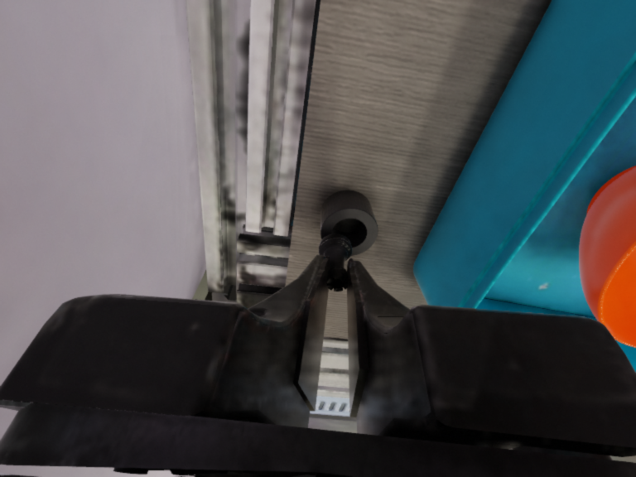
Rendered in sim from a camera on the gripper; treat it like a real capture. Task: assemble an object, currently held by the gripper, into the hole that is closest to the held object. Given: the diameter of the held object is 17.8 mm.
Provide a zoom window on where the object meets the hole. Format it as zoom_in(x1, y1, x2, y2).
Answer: zoom_in(270, 190, 370, 290)
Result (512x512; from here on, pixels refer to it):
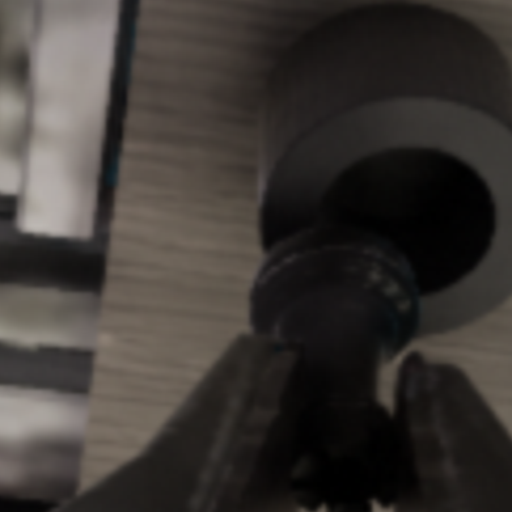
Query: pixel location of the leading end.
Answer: (332, 286)
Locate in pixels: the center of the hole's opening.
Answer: (405, 225)
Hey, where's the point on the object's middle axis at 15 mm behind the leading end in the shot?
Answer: (340, 387)
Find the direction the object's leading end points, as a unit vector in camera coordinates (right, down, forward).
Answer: [-0.01, -0.64, 0.76]
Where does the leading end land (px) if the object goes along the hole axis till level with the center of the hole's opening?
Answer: (330, 264)
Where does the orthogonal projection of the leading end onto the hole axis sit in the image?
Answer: (408, 246)
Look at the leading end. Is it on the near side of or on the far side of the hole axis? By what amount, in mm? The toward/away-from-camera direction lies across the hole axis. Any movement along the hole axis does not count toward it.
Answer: far side, 4 mm
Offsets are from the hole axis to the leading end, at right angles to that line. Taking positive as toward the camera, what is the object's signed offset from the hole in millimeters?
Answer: -4 mm
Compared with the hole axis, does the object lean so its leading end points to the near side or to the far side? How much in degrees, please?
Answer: near side, 6°
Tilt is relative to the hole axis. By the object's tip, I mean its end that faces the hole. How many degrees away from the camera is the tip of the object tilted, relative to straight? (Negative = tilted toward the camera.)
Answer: -6°
